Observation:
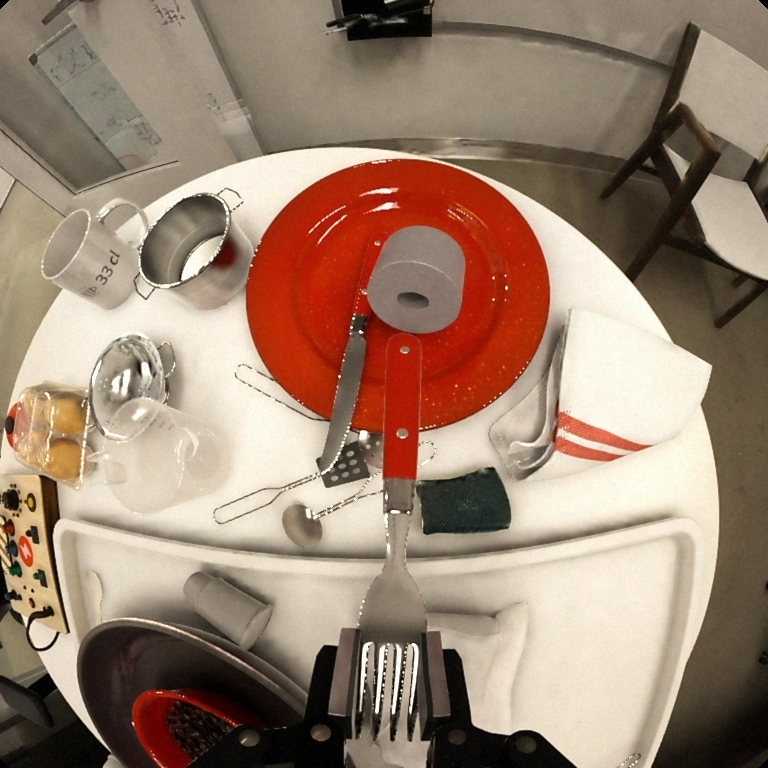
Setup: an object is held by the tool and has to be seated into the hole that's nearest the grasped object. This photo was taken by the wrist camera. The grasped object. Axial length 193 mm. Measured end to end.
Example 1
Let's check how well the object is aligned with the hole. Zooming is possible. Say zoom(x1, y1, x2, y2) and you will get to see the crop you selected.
zoom(330, 250, 520, 440)
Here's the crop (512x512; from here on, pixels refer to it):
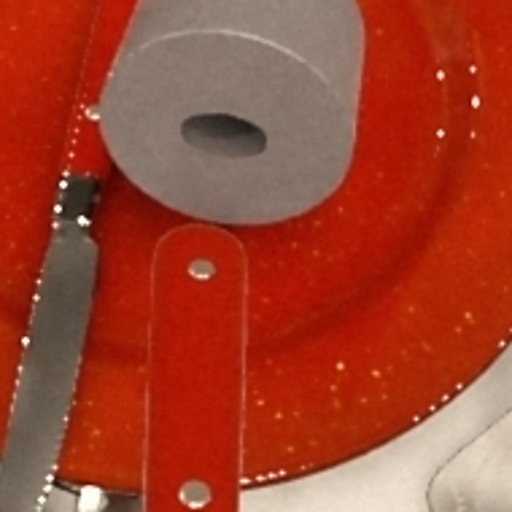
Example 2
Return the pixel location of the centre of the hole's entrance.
[223, 136]
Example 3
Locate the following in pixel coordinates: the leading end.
[200, 231]
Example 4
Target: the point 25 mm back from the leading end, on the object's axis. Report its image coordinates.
[197, 320]
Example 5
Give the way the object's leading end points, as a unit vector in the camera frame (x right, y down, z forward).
[0.06, -0.76, 0.65]
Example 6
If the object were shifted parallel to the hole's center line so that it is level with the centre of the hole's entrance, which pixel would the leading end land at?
[228, 122]
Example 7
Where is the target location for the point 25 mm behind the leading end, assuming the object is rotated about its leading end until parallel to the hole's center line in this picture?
[176, 326]
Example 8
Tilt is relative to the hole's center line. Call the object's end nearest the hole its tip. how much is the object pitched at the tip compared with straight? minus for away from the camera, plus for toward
-7°
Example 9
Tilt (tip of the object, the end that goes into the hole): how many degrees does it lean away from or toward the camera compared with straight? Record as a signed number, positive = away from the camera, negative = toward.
7°
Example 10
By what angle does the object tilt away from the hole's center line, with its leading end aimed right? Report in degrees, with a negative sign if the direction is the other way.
-8
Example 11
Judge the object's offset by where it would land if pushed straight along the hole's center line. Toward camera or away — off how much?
4 mm toward the camera.
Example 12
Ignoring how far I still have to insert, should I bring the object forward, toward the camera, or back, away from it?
I should bring it back.
